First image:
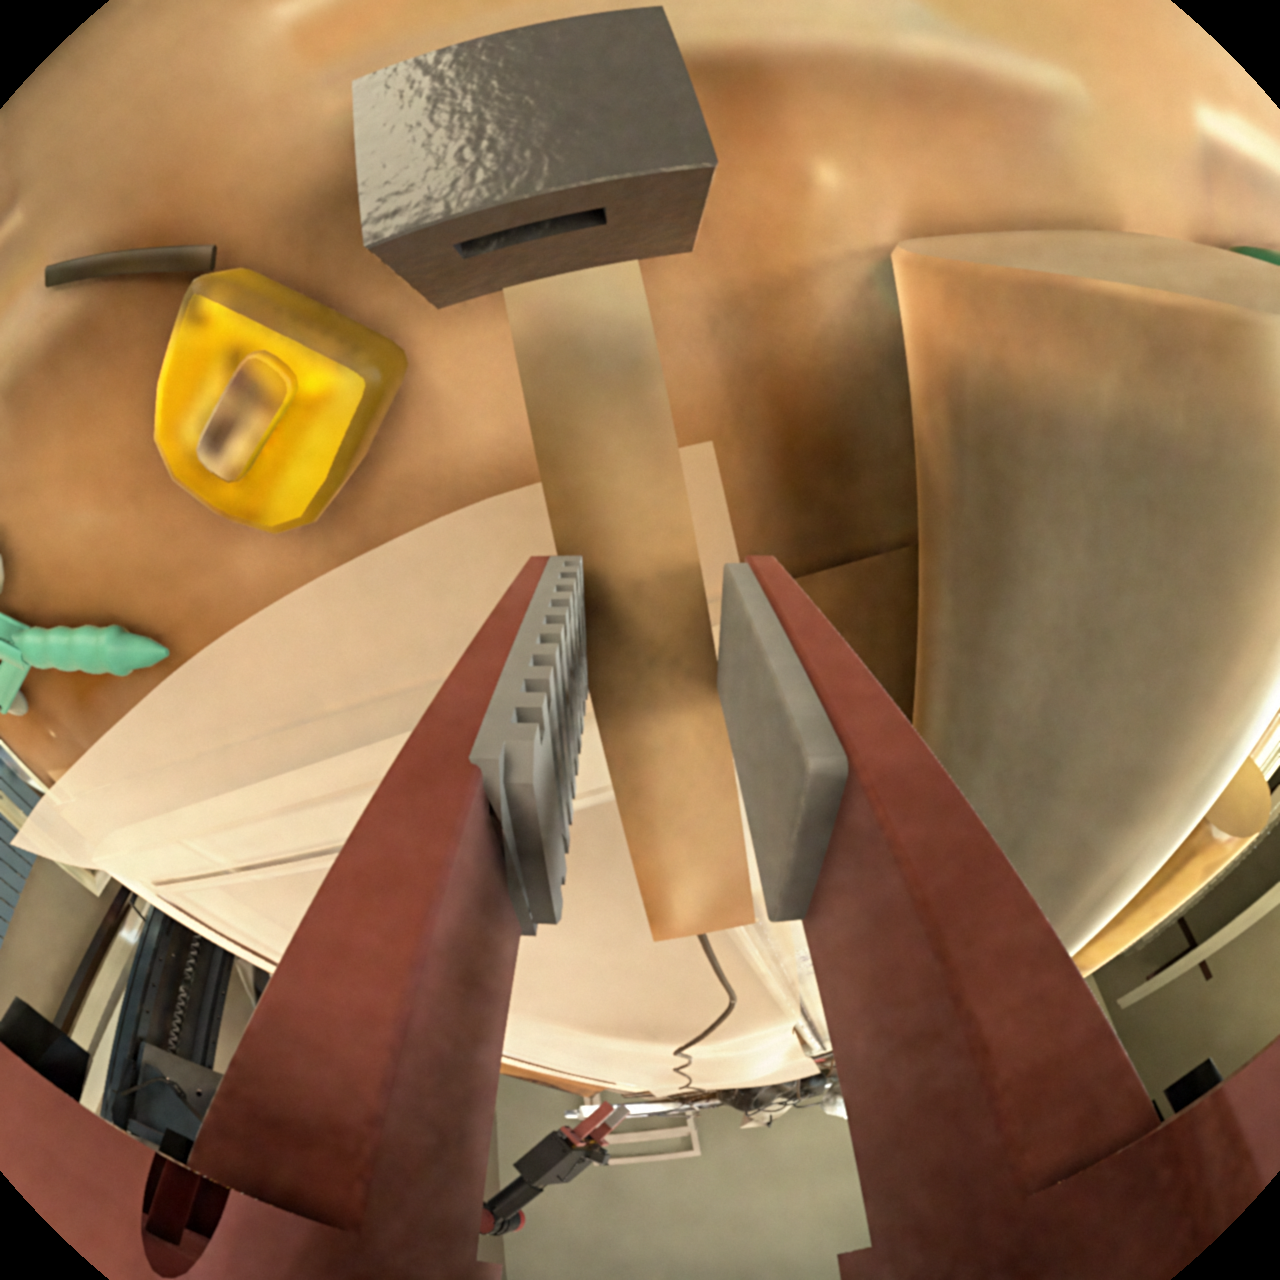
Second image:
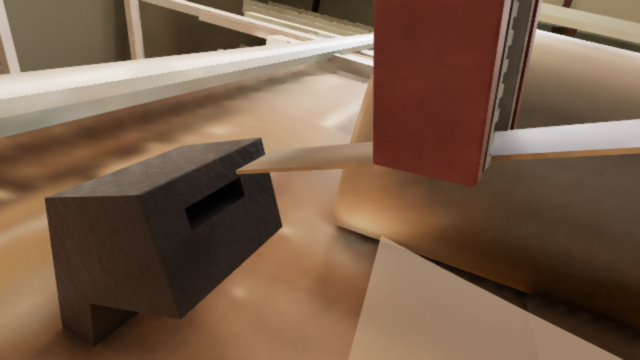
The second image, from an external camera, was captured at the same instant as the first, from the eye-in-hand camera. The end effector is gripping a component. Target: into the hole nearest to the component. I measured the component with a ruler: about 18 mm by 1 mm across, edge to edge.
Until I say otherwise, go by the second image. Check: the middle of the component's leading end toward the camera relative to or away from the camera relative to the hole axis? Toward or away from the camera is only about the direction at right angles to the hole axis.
Away
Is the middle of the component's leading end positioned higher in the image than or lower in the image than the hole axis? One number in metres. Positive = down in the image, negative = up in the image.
-0.0105
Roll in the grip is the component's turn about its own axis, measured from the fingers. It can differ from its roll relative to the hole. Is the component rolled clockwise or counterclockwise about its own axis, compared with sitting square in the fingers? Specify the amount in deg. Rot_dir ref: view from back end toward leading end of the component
Clockwise, 1°
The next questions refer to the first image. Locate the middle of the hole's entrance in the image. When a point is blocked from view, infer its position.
(531, 232)
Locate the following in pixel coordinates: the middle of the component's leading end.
(570, 273)
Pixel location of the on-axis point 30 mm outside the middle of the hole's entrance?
(568, 410)
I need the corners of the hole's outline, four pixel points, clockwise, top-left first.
(452, 244), (605, 206), (607, 224), (463, 259)
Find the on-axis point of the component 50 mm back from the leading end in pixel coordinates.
(644, 636)
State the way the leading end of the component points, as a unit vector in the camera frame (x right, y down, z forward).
[-0.20, -0.95, -0.25]
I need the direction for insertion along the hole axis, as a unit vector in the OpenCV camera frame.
[-0.20, -0.95, -0.25]
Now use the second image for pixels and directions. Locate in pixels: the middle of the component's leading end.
(256, 161)
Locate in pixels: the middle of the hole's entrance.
(217, 201)
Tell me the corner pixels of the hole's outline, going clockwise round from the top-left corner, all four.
(184, 208), (239, 176), (244, 196), (191, 231)
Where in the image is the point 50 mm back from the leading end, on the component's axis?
(455, 147)
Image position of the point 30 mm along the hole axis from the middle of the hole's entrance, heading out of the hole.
(313, 200)
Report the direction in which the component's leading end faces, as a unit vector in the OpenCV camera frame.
[-0.89, 0.03, 0.46]
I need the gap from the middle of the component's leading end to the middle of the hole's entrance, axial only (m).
0.0128 m
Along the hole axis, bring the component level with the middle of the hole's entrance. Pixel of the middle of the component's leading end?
(219, 163)
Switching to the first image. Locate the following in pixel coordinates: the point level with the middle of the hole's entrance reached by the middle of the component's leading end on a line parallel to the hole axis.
(553, 196)
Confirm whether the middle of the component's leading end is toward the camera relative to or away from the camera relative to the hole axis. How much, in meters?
Toward, 0.0097 m
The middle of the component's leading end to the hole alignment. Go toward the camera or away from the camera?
Away
